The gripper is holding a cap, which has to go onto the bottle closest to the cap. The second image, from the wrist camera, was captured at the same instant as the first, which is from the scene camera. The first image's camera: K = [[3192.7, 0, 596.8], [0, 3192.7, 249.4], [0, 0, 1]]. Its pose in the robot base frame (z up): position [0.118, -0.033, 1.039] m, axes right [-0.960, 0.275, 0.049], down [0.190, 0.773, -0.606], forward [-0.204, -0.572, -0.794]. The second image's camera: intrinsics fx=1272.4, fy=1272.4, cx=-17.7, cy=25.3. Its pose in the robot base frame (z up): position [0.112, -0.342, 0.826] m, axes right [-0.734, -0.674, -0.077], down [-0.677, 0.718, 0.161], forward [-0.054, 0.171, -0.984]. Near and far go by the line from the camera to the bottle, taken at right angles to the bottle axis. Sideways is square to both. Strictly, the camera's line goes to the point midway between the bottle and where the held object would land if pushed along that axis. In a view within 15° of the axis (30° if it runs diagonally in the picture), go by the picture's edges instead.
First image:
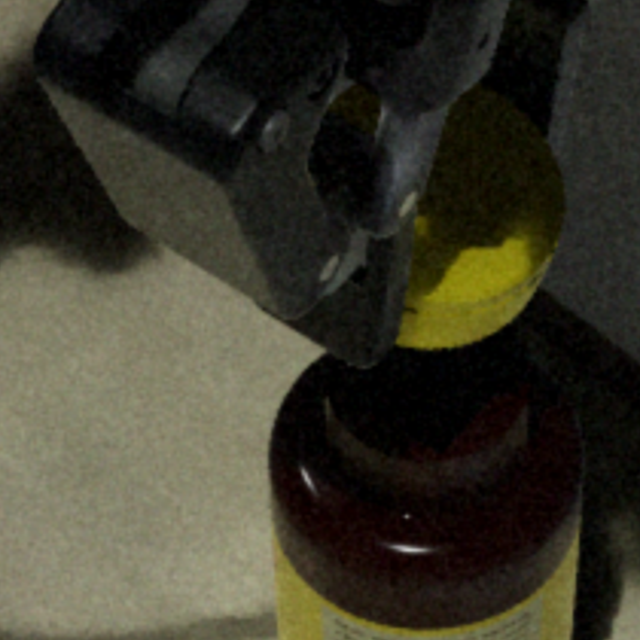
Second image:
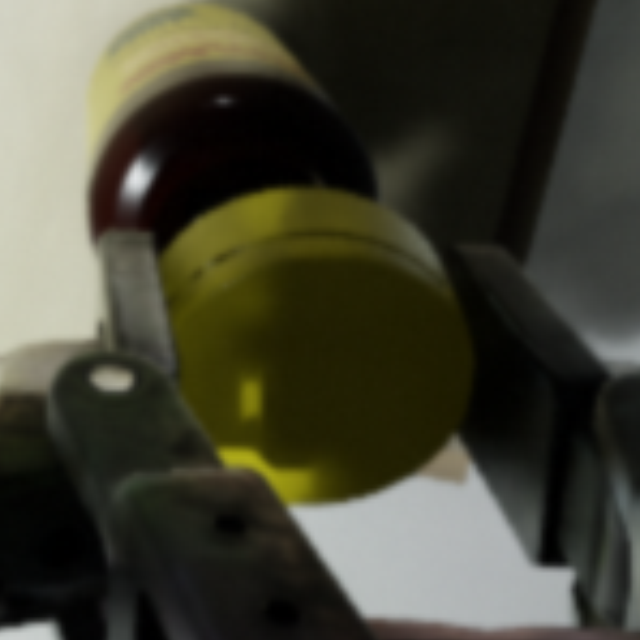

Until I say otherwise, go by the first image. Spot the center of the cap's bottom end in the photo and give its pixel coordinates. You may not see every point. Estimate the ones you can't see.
(413, 229)
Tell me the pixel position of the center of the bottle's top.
(427, 376)
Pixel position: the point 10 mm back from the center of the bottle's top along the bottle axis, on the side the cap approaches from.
(428, 338)
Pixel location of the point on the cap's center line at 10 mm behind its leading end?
(429, 196)
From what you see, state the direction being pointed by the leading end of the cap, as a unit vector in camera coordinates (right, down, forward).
[-0.28, 0.49, 0.83]
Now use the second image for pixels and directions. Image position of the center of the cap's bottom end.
(292, 316)
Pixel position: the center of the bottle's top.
(248, 256)
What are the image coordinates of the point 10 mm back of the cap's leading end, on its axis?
(306, 365)
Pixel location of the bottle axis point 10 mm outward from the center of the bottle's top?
(257, 279)
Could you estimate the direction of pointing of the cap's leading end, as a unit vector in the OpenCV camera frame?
[0.05, -0.41, 0.91]
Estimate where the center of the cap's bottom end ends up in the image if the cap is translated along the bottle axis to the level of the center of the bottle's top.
(258, 234)
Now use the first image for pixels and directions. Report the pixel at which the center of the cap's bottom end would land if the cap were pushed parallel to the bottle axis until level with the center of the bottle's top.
(413, 359)
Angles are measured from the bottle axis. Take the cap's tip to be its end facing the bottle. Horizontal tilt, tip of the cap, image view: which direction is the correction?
Right
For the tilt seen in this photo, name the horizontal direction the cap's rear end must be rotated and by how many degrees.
Left, 13°
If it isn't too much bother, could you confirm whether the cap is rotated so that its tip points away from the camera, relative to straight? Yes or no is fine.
Yes
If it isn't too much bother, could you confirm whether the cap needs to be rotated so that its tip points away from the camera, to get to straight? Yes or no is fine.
No
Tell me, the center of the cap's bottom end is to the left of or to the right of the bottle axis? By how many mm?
left, 2.3 mm
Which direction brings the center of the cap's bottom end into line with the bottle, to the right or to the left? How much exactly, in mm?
right, 2.3 mm
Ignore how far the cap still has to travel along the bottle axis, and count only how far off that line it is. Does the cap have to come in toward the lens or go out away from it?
in
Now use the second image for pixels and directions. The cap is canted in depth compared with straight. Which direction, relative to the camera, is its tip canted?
Toward the camera
